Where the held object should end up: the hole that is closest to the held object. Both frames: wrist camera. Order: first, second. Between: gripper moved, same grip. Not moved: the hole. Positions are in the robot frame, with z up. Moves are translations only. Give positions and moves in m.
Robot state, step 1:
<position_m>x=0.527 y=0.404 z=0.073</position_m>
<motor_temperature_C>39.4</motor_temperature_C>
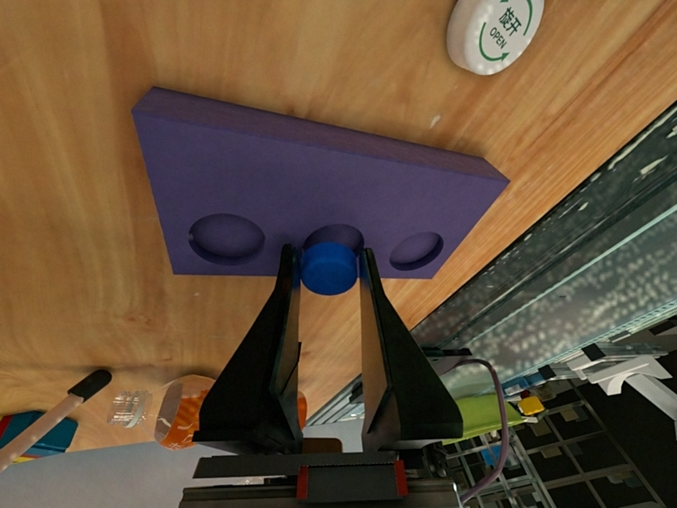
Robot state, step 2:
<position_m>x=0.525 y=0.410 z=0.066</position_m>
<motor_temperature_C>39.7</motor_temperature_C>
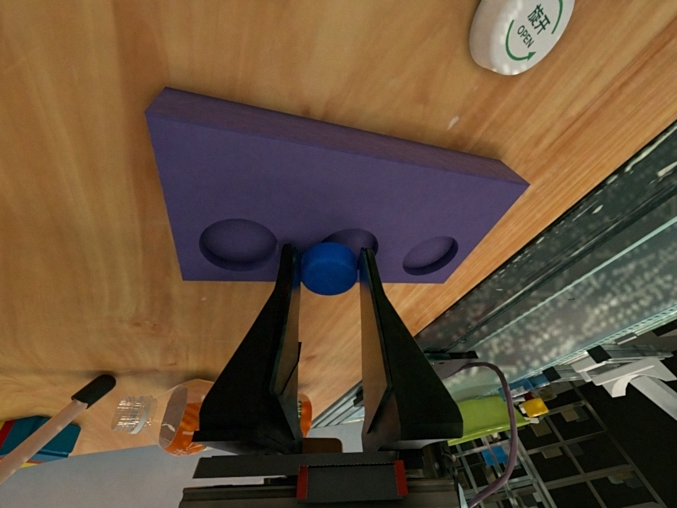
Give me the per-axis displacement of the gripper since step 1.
x=-0.002 y=0.006 z=-0.007

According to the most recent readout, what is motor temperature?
39.7 C
